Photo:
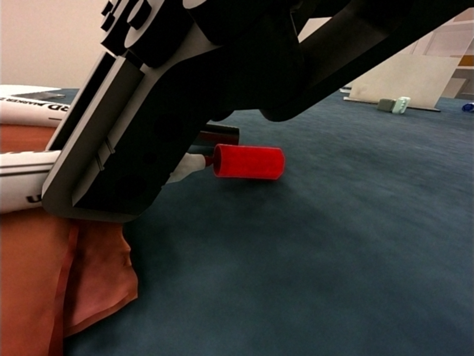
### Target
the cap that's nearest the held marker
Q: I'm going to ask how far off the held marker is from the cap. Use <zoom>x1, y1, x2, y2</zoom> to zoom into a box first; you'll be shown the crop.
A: <zoom>150, 100, 250, 200</zoom>
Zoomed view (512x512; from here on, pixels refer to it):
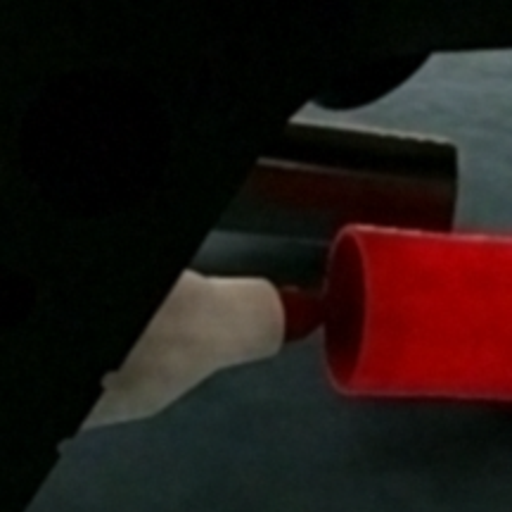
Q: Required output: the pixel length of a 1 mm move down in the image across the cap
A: 11.5
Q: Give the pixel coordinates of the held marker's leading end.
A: (324, 311)
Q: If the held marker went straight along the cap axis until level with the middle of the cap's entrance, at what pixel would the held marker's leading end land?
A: (343, 312)
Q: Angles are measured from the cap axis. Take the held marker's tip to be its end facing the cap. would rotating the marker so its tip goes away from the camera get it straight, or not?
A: no
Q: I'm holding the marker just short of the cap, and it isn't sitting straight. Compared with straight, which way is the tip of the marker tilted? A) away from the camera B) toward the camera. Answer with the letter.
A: A
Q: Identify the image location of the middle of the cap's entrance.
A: (343, 309)
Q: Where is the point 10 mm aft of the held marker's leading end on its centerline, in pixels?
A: (220, 322)
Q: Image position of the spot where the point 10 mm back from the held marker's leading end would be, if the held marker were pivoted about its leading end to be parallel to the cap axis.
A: (207, 305)
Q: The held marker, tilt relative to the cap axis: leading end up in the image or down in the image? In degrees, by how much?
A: 7.6° up
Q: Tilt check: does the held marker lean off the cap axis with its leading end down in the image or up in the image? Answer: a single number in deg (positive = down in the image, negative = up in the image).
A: -7.6
